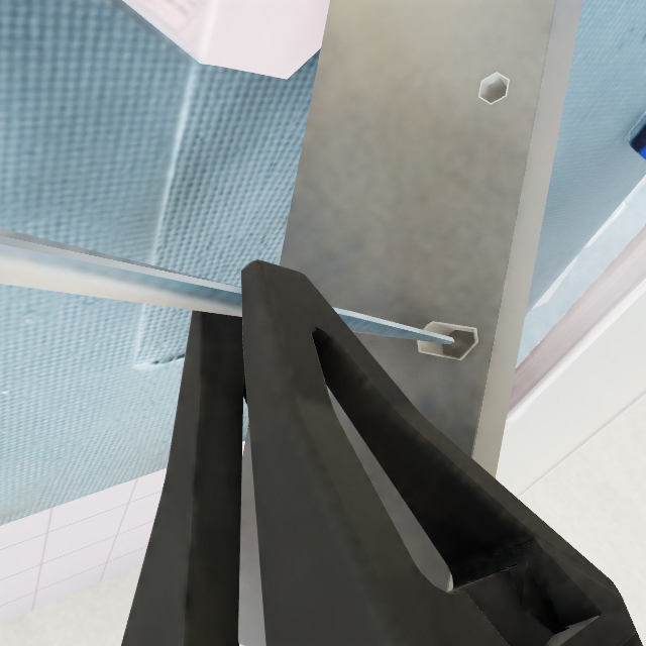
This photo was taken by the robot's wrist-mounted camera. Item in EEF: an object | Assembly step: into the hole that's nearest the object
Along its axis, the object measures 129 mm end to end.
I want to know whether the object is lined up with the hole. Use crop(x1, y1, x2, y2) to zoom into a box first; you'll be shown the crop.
crop(380, 290, 510, 420)
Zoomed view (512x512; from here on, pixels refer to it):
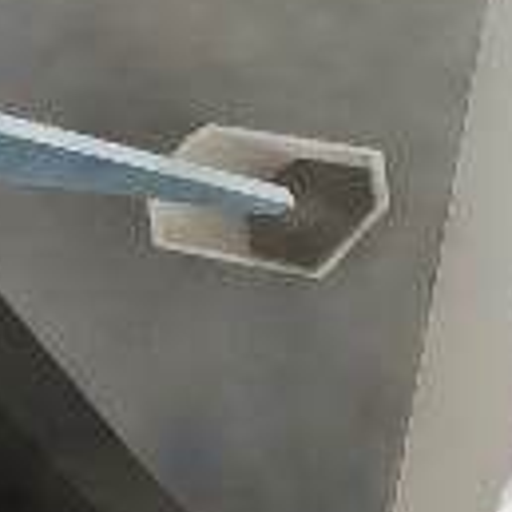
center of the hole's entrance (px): (264, 200)
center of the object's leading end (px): (234, 194)
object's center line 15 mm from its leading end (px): (125, 173)
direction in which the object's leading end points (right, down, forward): [0.58, 0.11, 0.80]
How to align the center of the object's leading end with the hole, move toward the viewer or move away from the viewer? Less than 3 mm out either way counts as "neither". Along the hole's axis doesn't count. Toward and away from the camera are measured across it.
neither
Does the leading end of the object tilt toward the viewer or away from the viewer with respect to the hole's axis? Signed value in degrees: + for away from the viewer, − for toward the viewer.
-4
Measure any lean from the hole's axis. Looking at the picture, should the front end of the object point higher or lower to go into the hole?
lower
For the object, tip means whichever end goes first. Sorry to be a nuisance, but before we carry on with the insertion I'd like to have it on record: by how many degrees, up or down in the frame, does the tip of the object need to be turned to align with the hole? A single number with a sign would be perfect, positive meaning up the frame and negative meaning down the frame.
-2°
